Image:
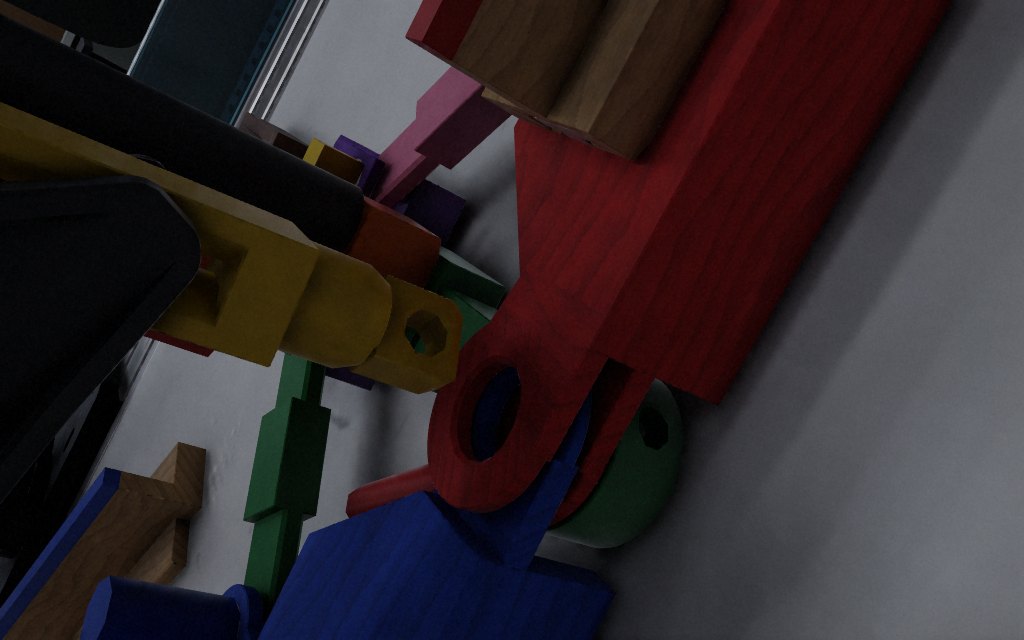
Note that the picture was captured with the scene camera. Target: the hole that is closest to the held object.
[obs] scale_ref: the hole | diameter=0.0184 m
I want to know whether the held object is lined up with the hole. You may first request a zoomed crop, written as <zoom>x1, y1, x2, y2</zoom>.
<zoom>100, 110, 590, 600</zoom>
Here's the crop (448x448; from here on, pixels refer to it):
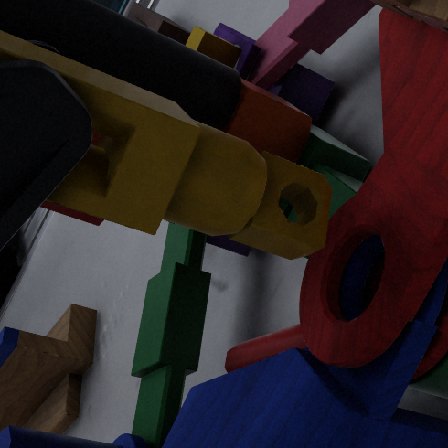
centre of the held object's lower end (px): (321,222)
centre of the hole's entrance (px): (351,273)
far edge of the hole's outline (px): (327,263)
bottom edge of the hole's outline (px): (333,320)
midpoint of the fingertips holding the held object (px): (37,28)
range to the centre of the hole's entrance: 16.0 cm
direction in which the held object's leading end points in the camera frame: [0.81, 0.33, 0.48]
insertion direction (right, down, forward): [0.77, 0.34, 0.54]
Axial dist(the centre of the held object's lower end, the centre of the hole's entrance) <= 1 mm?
no
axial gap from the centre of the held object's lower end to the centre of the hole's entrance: 9.8 mm
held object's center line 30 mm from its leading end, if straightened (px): (178,166)
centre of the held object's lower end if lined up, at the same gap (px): (310,258)
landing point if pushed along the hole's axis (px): (361,238)
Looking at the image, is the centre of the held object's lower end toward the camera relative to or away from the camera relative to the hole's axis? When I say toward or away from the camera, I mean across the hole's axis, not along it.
away
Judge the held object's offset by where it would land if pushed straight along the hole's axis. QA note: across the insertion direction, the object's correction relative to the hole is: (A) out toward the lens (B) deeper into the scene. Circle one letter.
A
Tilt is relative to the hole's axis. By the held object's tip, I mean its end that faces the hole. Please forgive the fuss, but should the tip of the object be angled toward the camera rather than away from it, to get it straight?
No
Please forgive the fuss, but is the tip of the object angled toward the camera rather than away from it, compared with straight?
Yes
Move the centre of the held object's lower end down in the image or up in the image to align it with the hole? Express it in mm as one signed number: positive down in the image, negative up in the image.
7.1
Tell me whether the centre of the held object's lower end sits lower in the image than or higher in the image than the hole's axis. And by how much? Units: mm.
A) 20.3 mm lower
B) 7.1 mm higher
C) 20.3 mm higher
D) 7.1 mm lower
B
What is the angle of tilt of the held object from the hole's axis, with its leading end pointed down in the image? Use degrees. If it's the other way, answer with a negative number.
-1
